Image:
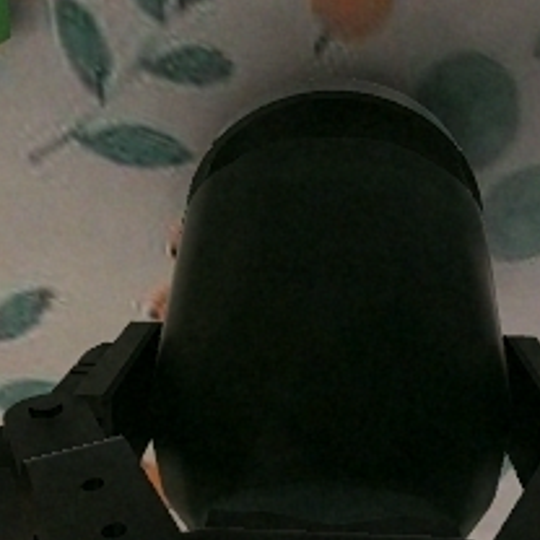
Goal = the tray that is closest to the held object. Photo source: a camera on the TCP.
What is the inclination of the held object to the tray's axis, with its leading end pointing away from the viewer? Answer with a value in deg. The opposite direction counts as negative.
-16

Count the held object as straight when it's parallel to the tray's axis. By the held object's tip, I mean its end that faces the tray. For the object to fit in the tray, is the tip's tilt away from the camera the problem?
No

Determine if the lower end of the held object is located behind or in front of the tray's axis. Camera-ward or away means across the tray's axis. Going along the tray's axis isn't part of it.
in front

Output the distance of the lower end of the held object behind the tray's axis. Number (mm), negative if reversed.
-4

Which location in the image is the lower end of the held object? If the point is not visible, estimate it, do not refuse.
(333, 256)

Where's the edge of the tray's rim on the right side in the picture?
(476, 236)

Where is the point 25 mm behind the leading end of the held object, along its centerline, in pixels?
(331, 339)

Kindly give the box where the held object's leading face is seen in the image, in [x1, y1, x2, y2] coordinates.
[179, 136, 488, 345]

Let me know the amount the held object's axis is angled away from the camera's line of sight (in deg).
47

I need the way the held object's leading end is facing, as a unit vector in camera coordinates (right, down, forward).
[0.03, -0.67, 0.75]

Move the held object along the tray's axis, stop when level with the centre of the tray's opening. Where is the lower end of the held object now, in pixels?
(333, 220)
